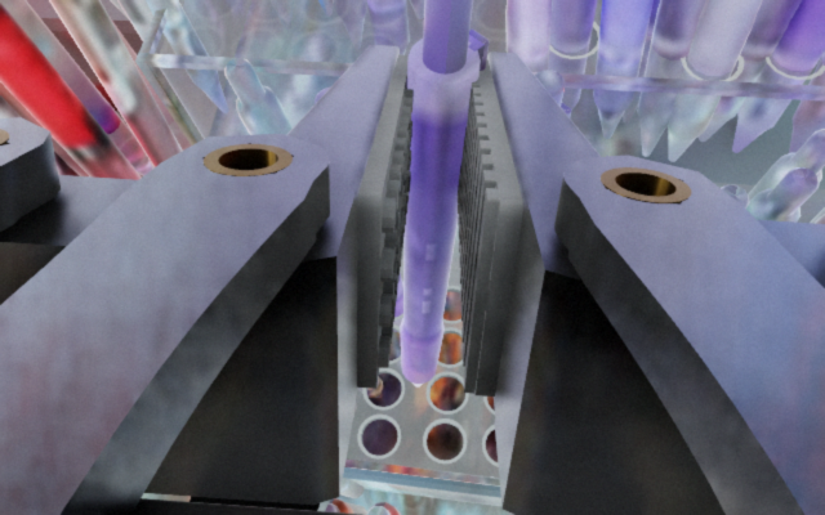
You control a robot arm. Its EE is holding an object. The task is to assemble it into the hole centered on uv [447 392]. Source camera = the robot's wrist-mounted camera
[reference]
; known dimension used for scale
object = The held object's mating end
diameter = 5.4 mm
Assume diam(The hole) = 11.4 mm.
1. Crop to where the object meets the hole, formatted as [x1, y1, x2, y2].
[330, 290, 510, 470]
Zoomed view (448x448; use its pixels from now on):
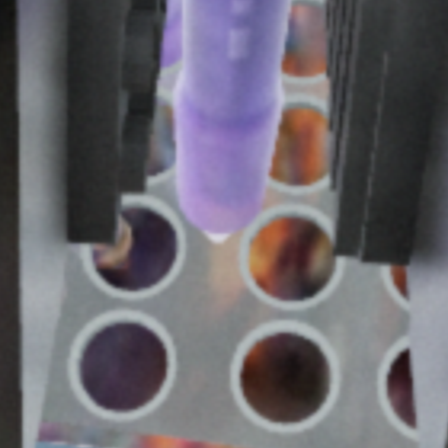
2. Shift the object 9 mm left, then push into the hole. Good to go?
No. That move goes the wrong way. Tilt the object's back end 5.3 degrees left and 6.4 degrees down in the image, pivoting on its leading end. Shift the object 9 mm right. Then guide it straight in.
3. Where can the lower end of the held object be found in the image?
(217, 237)
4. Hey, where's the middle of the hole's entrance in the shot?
(291, 255)
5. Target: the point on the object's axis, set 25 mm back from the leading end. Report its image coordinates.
(223, 163)
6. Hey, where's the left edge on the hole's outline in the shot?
(246, 256)
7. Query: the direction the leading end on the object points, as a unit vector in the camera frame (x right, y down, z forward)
[-0.02, 0.51, 0.86]
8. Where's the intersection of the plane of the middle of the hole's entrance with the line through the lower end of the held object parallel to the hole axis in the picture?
(219, 245)
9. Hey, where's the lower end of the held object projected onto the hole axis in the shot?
(290, 248)
